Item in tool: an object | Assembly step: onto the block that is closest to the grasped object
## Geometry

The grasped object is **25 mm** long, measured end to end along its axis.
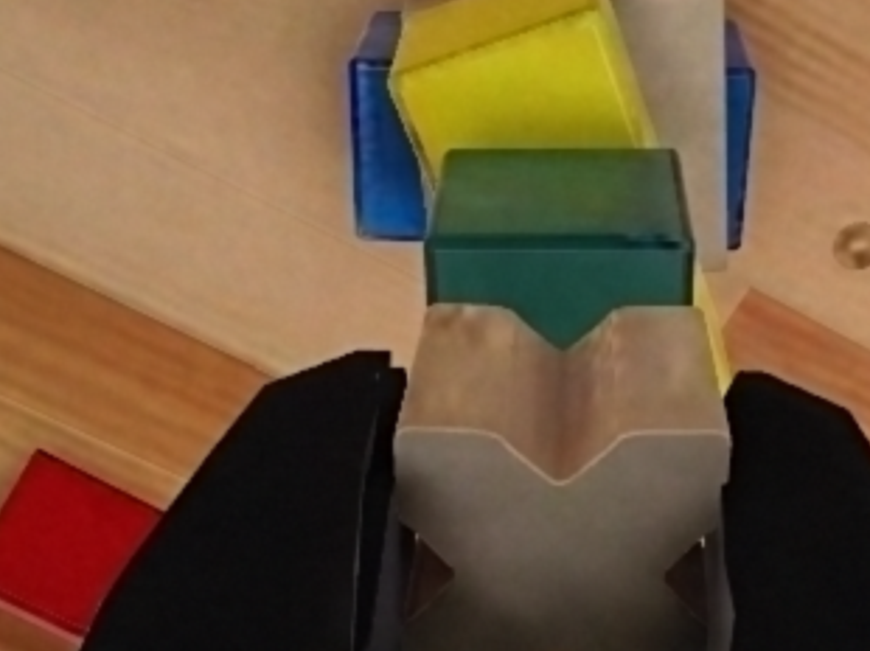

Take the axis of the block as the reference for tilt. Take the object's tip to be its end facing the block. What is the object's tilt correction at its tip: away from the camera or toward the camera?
The tip needs 4° toward the camera.

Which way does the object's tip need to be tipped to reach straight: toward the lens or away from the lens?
Toward the lens, by 4°.

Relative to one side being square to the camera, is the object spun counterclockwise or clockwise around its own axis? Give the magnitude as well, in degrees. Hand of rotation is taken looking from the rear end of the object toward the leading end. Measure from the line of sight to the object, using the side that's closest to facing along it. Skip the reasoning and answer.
0°

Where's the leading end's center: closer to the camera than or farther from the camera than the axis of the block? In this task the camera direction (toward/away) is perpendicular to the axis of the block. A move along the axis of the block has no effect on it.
Closer

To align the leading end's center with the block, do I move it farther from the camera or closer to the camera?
Farther

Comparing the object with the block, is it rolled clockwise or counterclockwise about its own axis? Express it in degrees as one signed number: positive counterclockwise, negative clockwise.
-1
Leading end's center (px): [561, 429]
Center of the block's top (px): [559, 359]
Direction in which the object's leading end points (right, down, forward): [0.02, -0.41, 0.91]
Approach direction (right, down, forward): [0.02, -0.48, 0.88]
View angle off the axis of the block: 28°
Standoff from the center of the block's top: 32 mm
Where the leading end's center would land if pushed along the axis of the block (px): [563, 280]
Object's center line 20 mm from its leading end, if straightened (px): [560, 559]
